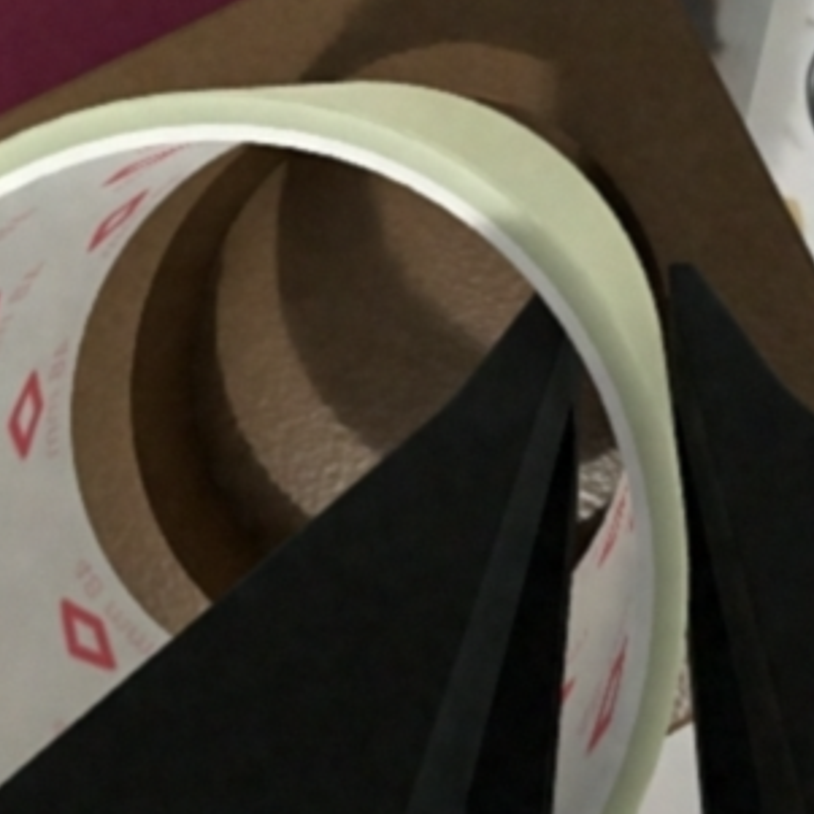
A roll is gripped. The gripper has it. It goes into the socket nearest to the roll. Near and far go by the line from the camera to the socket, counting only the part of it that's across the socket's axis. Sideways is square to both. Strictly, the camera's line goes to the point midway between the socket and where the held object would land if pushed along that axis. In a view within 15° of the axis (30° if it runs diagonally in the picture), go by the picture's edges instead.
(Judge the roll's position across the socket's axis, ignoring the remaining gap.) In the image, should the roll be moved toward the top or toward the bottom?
Top

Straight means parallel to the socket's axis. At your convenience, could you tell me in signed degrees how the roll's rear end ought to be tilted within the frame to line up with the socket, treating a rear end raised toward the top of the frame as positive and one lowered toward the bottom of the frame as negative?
+9°

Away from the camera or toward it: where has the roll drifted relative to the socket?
Toward it
